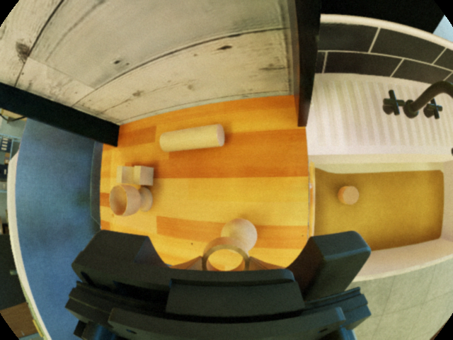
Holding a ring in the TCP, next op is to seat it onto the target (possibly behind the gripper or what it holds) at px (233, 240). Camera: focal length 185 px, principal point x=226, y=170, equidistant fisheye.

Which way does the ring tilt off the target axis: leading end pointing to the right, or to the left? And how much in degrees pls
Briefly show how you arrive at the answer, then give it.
Leading end at x=225, y=256
10 mm back along its center line: x=225, y=262
If it were straight, that would be at x=221, y=260
The difference has a component of 3.6 px to the right
At about 1.11 px/mm, that's 3.6 / 1.11 = 3.2 mm
Its rear end leans asin(3.2 / 10) = 19° that way, so its leading end points to the left
Answer: left, 19°
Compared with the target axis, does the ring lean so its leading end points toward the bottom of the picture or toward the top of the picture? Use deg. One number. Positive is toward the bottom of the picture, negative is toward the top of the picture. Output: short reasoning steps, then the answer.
Leading end at x=225, y=256
10 mm back along its center line: x=225, y=262
If it were straight, that would be at x=221, y=260
The difference has a component of 1.6 px toward the bottom of the picture
At about 1.04 px/mm, that's 1.6 / 1.04 = 1.5 mm
Its rear end leans asin(1.5 / 10) = 9° that way, so its leading end points toward the top of the picture
Answer: -9
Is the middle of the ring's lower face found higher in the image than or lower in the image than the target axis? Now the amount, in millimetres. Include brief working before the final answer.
Leading end at x=225, y=256, target at x=233, y=240
Gap along the axis ≈ 26.0 mm
Pushed straight on, it lands at x=233, y=248
Its miss has a component of 7.9 px toward the bottom of the picture
Scale that way ≈ 0.9 px/mm
Offset = 7.9 / 0.9 = 8.8 mm
Answer: lower, 8.8 mm
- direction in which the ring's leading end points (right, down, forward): [-0.01, -0.06, 1.00]
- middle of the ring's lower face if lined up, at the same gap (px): x=225, y=247
